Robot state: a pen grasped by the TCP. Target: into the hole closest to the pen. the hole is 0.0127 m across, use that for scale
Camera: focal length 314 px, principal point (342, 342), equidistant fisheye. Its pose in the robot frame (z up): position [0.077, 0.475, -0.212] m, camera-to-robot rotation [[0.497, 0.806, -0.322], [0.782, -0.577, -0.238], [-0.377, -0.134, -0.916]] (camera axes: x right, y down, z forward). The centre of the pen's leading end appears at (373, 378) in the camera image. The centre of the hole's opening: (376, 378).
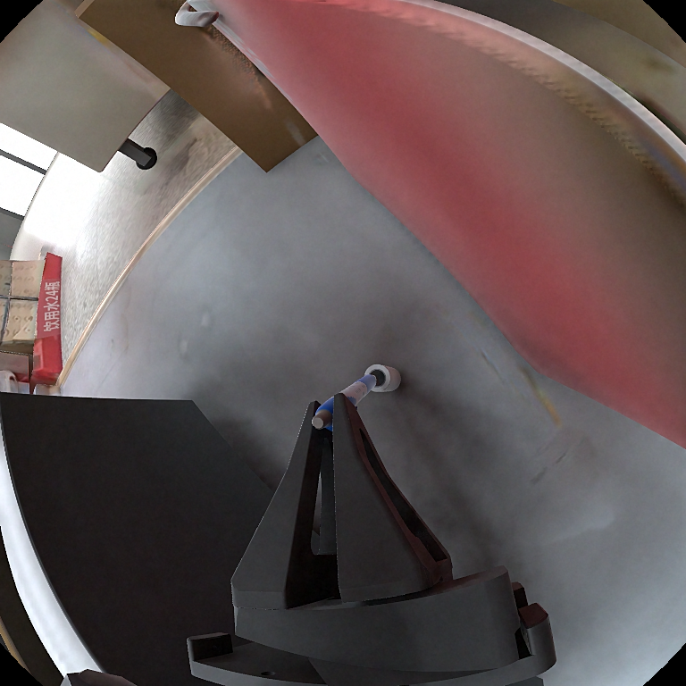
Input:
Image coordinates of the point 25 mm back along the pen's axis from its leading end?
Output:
(368, 382)
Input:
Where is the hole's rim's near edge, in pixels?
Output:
(384, 378)
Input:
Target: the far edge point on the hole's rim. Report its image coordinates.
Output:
(368, 377)
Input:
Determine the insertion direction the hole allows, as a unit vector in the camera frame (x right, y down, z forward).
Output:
[0.38, 0.13, 0.92]
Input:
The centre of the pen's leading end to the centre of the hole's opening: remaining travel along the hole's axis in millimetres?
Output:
Can't tell exactly from this far: roughly 0 to 24 mm. A closer look would help.
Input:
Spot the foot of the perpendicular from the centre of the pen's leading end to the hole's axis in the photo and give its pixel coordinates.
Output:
(375, 377)
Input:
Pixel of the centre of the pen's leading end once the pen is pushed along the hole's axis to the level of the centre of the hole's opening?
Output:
(374, 378)
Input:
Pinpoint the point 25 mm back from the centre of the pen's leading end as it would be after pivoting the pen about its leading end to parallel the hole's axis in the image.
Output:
(362, 377)
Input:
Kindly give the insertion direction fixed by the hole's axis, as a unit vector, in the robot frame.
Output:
[0.00, 0.00, -1.00]
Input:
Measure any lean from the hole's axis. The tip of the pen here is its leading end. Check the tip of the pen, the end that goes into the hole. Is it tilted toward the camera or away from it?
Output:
Away from it
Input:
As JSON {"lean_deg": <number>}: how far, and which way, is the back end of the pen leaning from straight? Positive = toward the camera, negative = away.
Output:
{"lean_deg": 10}
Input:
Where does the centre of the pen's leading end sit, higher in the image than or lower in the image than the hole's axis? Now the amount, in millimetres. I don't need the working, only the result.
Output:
0 mm
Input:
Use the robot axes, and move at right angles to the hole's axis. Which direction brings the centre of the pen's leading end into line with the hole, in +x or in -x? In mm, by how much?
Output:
1 mm +x
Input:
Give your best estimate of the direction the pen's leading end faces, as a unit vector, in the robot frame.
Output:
[-0.20, -0.05, -0.98]
